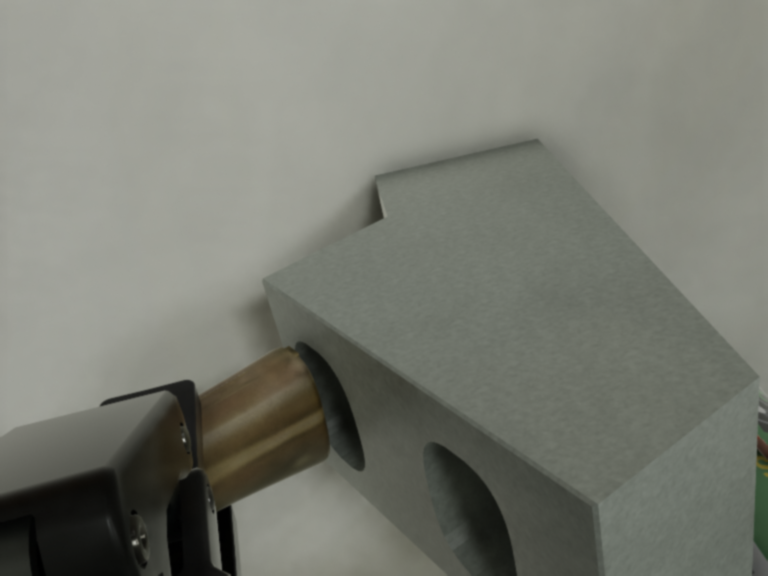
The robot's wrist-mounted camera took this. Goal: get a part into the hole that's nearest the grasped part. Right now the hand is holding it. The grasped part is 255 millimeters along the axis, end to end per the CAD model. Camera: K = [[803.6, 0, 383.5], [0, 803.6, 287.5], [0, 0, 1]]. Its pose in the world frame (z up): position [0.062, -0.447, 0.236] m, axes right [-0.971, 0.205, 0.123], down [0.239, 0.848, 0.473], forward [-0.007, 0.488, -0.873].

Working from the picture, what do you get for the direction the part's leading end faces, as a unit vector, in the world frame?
[-0.87, 0.07, -0.48]
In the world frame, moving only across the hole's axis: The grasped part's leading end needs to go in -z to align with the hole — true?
No
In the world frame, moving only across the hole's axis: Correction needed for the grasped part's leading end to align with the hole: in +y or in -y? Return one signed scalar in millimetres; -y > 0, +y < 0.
-3.2
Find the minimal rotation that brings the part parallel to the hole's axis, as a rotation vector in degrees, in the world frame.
[-2, 1, 4]
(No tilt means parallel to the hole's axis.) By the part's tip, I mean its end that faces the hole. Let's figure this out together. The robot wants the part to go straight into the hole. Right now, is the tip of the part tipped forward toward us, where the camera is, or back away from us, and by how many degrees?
Back away from us, 3 degrees.
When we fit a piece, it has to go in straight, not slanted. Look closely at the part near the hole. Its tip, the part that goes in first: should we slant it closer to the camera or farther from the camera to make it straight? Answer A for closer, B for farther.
A
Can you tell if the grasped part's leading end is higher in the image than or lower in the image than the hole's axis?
Higher
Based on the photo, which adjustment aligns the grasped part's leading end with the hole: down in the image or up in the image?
Down
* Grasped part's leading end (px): [307, 402]
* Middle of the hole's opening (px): [329, 407]
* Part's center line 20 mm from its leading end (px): [238, 438]
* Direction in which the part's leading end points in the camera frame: [0.80, -0.37, 0.46]
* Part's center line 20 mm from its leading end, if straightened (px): [239, 442]
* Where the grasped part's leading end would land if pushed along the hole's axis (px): [321, 393]
